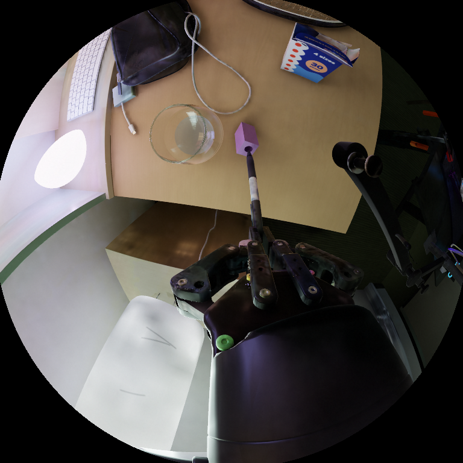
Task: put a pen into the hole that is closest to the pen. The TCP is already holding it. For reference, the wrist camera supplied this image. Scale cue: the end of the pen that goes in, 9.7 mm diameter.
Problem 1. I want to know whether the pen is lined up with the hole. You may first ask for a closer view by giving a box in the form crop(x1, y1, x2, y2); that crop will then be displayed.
crop(200, 110, 300, 210)
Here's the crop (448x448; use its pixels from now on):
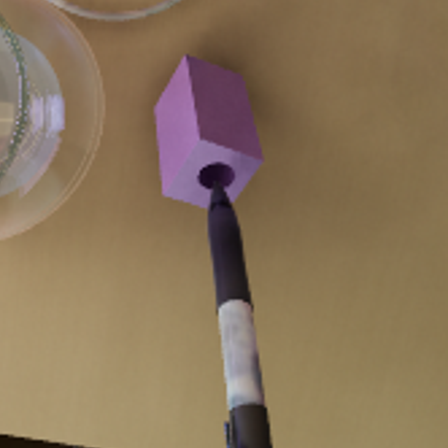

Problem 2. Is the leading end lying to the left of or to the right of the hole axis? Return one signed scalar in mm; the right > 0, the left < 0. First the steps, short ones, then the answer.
Leading end at (216, 182), hole at (216, 176)
Gap along the axis ≈ 2.2 mm
Pushed straight in, it lands at (215, 177)
Its miss has a component of 0.8 px to the left
Scale that way ≈ 3.27 px/mm
Offset = 0.8 / 3.27 = 0.2 mm
So: -0.2

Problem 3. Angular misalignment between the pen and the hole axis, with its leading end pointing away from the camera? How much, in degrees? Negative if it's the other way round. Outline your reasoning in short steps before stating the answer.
Leading end at (216, 182)
50 mm back along its center line: (235, 308)
If it were straight, that would be at (235, 303)
The difference has a component of 4.9 px further from the camera
At about 2.36 px/mm, that's 4.9 / 2.36 = 2.1 mm
Its back end leans asin(2.1 / 50) = 2° that way, so its leading end points nearer to the camera
So: -2
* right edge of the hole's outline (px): (235, 174)
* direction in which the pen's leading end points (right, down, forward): [-0.04, -0.95, 0.32]
